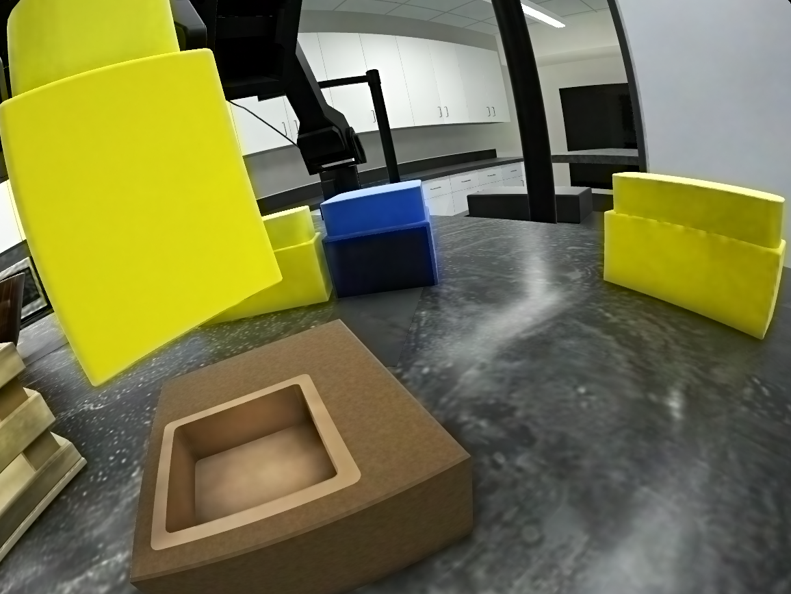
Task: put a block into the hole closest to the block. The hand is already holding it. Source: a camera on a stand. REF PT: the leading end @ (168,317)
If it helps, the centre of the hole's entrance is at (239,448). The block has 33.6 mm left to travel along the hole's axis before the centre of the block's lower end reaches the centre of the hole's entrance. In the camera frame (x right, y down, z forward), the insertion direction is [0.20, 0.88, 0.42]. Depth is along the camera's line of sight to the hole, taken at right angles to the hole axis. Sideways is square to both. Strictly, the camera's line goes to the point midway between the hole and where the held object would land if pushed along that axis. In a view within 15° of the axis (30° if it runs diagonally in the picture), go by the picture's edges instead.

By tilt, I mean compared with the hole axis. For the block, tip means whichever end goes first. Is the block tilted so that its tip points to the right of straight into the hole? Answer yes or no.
yes
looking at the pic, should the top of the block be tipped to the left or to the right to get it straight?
right
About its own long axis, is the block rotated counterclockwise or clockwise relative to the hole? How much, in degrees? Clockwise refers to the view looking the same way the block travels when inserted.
counterclockwise, 25°
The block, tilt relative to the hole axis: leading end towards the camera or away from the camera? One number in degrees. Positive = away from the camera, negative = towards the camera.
-3
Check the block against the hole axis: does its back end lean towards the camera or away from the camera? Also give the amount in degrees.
away, 3°
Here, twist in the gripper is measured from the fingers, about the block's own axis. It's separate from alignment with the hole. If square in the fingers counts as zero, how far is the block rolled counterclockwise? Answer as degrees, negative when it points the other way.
1
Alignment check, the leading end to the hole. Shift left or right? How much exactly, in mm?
right, 1.4 mm
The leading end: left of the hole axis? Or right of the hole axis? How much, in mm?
left, 1.4 mm
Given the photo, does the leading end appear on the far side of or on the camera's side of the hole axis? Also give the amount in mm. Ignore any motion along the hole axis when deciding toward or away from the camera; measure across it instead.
camera's side, 3.7 mm
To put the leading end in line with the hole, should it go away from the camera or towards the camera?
away
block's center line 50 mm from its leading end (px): (88,53)
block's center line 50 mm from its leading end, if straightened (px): (98,43)
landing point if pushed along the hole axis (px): (239,460)
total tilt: 4°
